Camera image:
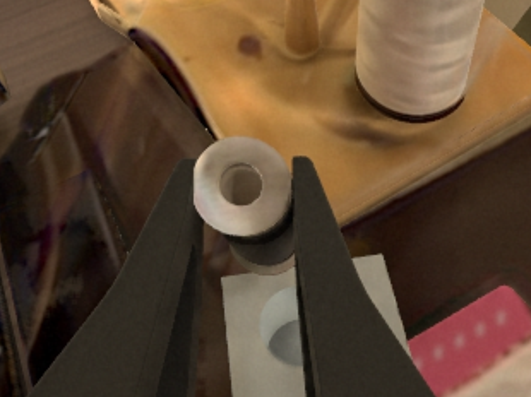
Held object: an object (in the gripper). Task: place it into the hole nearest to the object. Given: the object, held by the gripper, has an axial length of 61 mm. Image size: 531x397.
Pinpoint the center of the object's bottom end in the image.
[267, 236]
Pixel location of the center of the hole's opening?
[300, 324]
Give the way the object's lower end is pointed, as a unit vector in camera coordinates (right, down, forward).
[0.16, 0.40, 0.90]
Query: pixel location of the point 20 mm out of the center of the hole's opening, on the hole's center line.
[297, 295]
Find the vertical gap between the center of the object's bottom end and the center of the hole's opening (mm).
35.3
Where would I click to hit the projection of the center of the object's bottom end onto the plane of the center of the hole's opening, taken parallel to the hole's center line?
[277, 293]
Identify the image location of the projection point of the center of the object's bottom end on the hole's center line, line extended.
[293, 270]
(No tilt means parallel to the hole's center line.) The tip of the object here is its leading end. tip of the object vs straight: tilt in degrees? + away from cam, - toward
+20°
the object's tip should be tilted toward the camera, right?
yes
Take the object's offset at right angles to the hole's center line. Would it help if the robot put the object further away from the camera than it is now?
No
